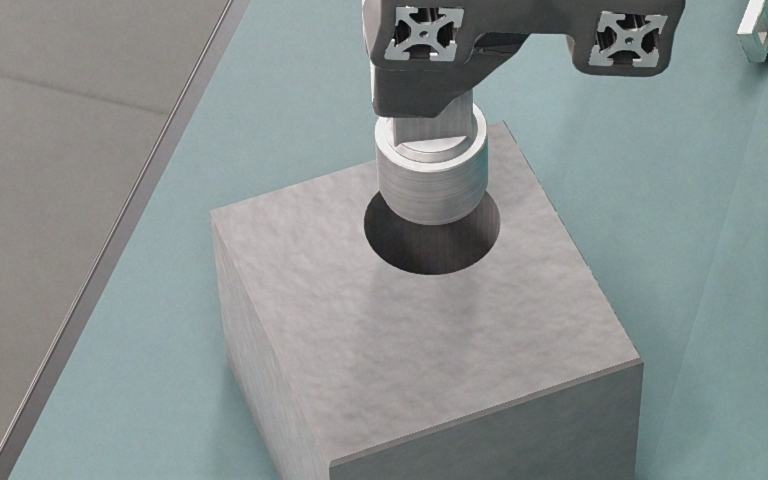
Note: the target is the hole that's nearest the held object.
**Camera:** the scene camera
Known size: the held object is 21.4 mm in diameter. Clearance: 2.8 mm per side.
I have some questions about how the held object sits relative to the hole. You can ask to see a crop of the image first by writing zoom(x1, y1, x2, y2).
zoom(280, 120, 570, 410)
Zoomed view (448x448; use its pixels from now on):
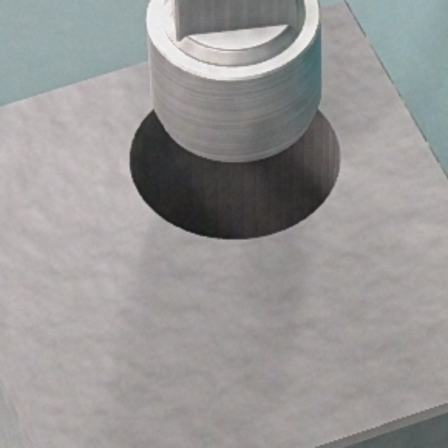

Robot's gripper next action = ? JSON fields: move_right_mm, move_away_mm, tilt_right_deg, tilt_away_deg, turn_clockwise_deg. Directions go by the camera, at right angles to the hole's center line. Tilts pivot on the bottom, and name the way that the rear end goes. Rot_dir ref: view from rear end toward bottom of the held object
{"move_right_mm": -0.4, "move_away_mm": 0.3, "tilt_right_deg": 1, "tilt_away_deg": -1, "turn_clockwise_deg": 0}

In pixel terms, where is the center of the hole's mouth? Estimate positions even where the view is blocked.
(234, 157)

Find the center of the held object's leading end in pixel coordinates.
(236, 105)

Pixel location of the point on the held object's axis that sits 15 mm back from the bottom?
(234, 23)

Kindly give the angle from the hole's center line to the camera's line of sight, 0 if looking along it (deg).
40°

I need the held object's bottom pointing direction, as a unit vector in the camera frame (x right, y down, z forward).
[0.04, 0.65, 0.76]

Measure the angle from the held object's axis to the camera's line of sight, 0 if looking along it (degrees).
42°

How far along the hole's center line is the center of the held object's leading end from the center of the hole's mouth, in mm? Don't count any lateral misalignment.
11 mm

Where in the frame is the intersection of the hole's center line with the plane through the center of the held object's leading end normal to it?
(234, 103)

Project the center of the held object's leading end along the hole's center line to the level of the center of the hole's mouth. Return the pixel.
(237, 159)
